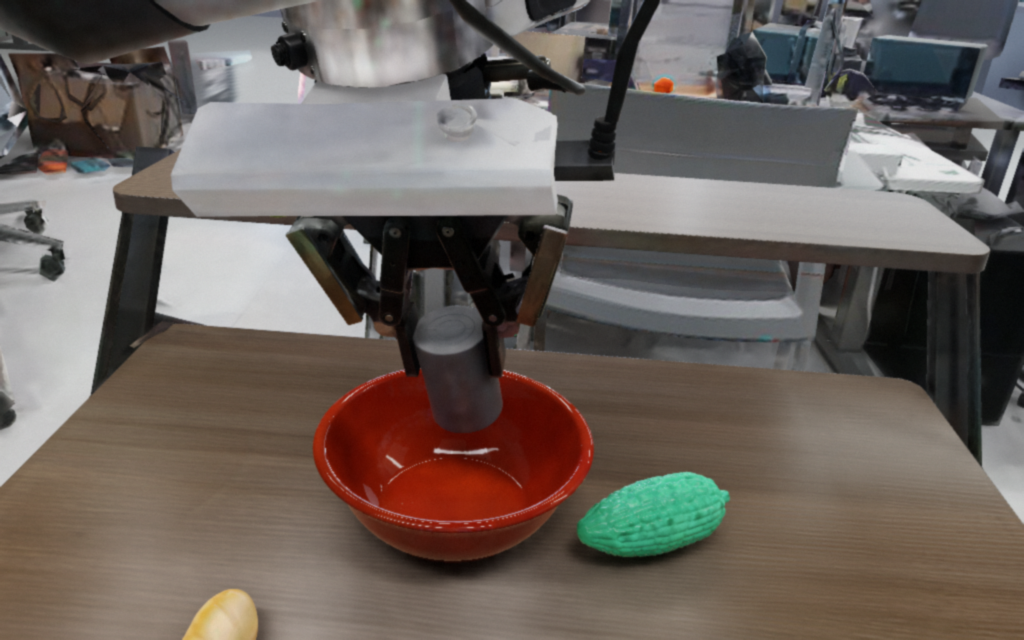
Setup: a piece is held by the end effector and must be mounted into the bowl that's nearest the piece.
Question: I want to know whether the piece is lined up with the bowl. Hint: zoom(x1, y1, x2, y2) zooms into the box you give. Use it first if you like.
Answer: zoom(170, 130, 680, 640)
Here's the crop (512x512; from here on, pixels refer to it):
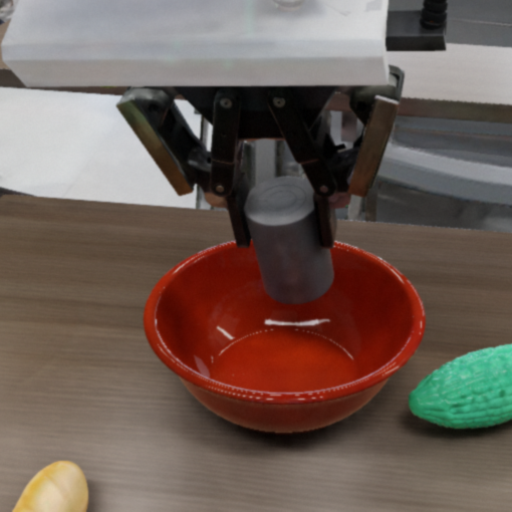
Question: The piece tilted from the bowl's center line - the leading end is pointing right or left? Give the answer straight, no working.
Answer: right
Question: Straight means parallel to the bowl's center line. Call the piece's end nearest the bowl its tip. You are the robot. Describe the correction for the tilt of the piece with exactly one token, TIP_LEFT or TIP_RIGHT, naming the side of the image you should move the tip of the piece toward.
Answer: TIP_LEFT
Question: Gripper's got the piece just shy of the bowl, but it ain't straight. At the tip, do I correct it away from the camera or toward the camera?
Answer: Toward
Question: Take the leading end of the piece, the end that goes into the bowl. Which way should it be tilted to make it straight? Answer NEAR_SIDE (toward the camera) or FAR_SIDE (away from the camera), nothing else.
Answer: NEAR_SIDE
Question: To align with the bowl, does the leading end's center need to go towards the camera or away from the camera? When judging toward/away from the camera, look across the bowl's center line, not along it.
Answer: towards
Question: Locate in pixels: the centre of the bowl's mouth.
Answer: [286, 303]
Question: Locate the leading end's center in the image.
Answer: [298, 278]
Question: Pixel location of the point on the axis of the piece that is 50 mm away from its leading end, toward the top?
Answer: [285, 213]
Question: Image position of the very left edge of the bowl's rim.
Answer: [155, 301]
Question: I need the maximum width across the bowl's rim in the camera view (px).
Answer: 262 px
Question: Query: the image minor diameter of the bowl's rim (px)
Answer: 153 px
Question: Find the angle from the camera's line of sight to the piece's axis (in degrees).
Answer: 46.8°
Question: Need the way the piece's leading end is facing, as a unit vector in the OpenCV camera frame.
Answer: [0.12, 0.78, 0.61]
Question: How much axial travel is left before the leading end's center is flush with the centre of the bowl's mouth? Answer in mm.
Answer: 7 mm
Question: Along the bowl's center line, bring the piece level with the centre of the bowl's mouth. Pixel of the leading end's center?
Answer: [298, 289]
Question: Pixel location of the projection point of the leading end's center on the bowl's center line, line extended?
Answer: [286, 293]
